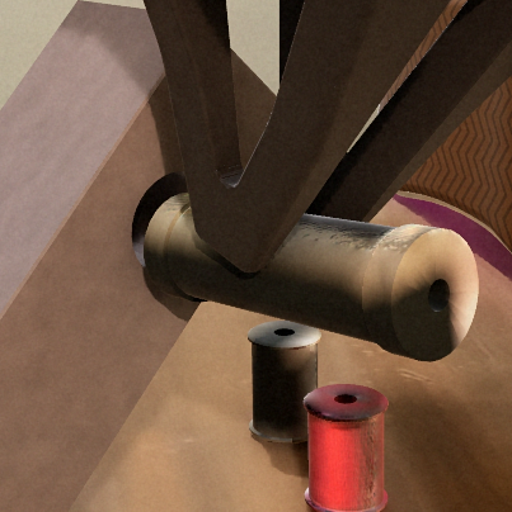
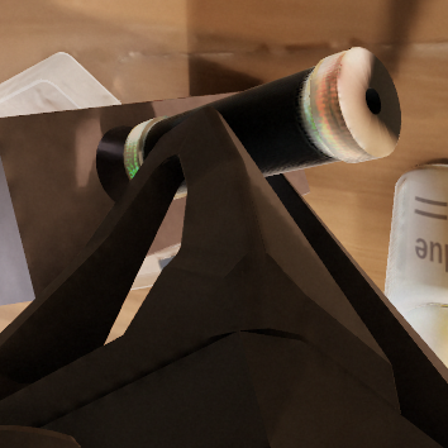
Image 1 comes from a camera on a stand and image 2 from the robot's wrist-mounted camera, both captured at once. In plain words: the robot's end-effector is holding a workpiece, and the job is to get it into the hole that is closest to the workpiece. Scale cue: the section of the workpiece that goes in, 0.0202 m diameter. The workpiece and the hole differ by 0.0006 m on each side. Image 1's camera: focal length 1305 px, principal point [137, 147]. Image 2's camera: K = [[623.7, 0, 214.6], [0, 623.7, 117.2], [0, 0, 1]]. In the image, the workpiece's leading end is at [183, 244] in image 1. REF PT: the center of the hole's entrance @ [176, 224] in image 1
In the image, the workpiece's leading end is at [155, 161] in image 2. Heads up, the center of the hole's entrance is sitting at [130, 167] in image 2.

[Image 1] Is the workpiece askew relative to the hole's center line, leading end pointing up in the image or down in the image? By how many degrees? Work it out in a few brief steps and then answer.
Leading end at [183, 244]
50 mm back along its center line: [379, 284]
If it were straight, that would be at [371, 313]
The difference has a component of 30.9 px up in the image
At about 6.24 px/mm, that's 30.9 / 6.24 = 5.0 mm
Its back end leans asin(5.0 / 50) = 6° that way, so its leading end points down in the image
Answer: Down, 6°
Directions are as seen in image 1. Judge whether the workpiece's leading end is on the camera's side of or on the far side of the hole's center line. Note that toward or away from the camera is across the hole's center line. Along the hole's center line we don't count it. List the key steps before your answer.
Image 1: leading end at [183, 244], hole at [176, 224]
Image 2: leading end at [155, 161], hole at [130, 167]
Let g be the gap along the axis, d the offset away from image 1's camera, and s the offset downward in image 1
s ≈ 3.1 mm
In image 1 it looks 2.5 mm out along the axis: 0.63 g + 0.77 d - 0.01 s = 2.5
In image 2 it looks 6.2 mm out along the axis: 0.69 g - 0.16 d + 0.71 s = 6.2
Solving: g = 5.5 mm, d = -1.2 mm
Answer: Camera's side
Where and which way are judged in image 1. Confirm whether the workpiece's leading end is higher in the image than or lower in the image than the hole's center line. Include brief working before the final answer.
Leading end at [183, 244], hole at [176, 224]
Gap along the axis ≈ 5.6 mm
Pushed straight in, it lands at [166, 237]
Its miss has a component of 15.9 px down in the image
Scale that way ≈ 5.14 px/mm
Offset = 15.9 / 5.14 = 3.1 mm
Answer: Lower
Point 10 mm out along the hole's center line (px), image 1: [208, 235]
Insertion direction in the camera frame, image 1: [-0.57, -0.16, 0.80]
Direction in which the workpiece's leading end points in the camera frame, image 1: [-0.60, -0.07, 0.80]
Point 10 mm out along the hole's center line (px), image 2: [158, 158]
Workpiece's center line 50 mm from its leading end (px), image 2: [318, 115]
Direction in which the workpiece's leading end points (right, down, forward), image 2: [-0.70, 0.22, 0.68]
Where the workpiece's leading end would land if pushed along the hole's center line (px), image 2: [139, 166]
